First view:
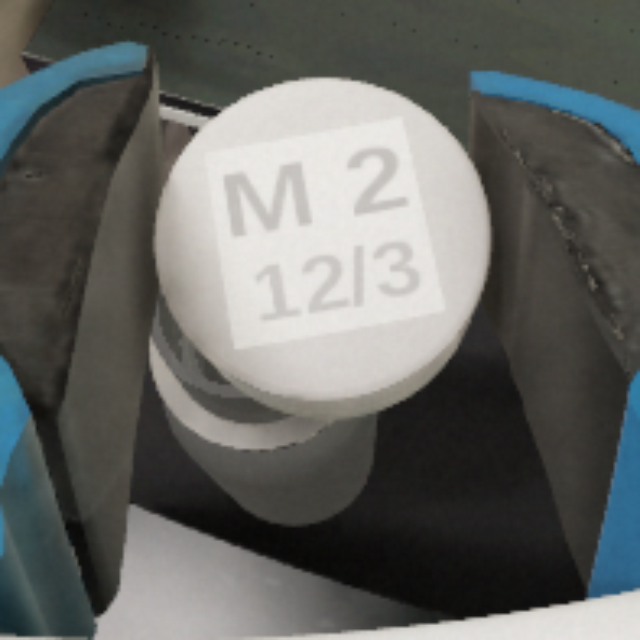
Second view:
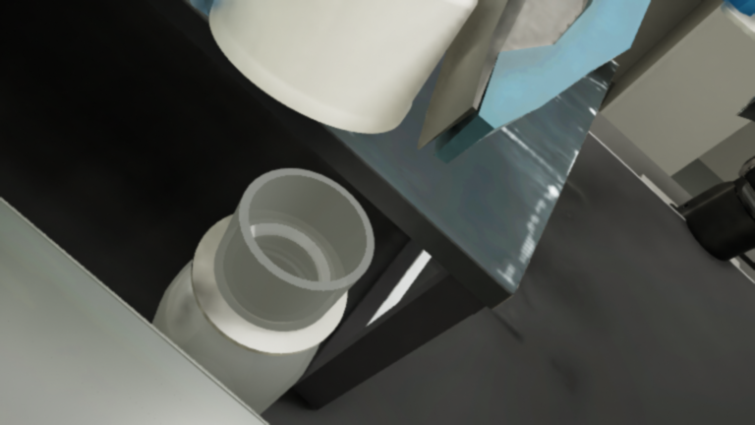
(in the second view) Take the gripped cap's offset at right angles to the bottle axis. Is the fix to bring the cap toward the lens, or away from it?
Toward the lens, 6.5 mm.

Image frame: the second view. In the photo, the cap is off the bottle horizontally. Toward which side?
The left side

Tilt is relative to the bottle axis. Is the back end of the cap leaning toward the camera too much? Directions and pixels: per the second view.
No

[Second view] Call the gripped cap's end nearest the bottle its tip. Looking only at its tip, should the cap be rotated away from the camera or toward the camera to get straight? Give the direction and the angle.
Away from the camera, 9°

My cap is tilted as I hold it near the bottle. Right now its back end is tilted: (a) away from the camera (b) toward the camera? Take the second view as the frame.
a
